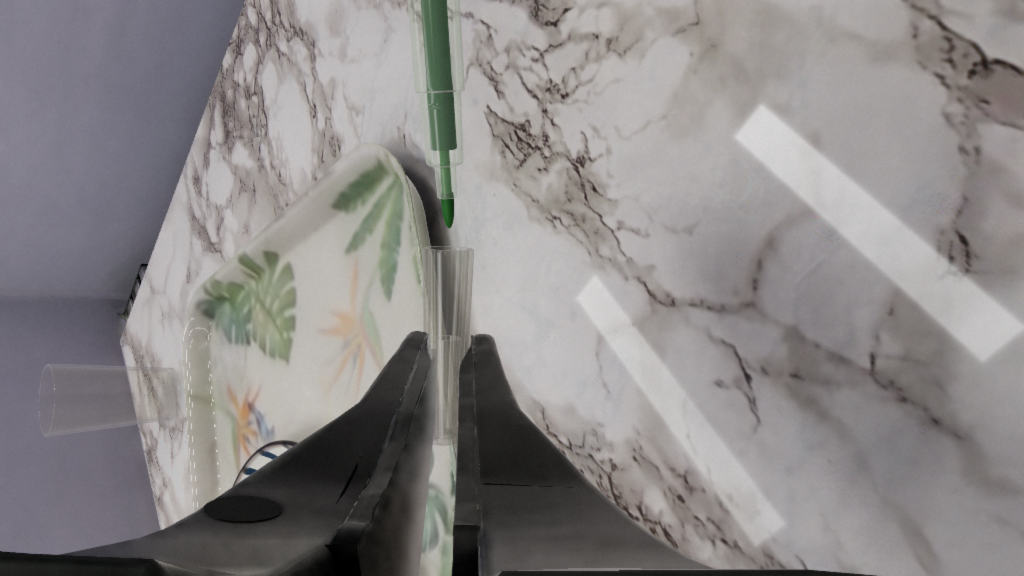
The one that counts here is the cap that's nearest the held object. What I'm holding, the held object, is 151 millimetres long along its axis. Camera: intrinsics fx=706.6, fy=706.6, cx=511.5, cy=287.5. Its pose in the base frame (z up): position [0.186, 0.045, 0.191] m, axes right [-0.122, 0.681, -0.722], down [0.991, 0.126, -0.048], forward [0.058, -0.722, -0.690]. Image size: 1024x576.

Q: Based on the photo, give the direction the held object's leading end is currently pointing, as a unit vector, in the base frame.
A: [0.96, -0.05, -0.27]
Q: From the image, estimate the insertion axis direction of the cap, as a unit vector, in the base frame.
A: [0.99, 0.00, -0.11]
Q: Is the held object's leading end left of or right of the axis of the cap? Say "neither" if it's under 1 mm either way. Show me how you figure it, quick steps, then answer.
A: Leading end at (449, 228), cap at (448, 248)
Gap along the axis ≈ 4.2 mm
Pushed straight in, it lands at (448, 248)
Its miss has a component of 0.2 px right
Scale that way ≈ 4.88 px/mm
Offset = 0.2 / 4.88 = 0.0 mm
Answer: neither
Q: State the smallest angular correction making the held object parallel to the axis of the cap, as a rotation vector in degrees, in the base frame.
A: [0, -9, 3]
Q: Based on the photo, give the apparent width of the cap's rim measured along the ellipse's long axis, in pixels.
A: 41 px
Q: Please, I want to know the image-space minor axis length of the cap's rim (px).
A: 4 px
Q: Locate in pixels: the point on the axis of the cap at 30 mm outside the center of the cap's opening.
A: (452, 99)
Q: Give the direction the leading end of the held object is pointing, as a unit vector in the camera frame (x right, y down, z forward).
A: [0.04, 0.96, 0.28]
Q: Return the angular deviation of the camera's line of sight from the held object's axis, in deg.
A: 79°
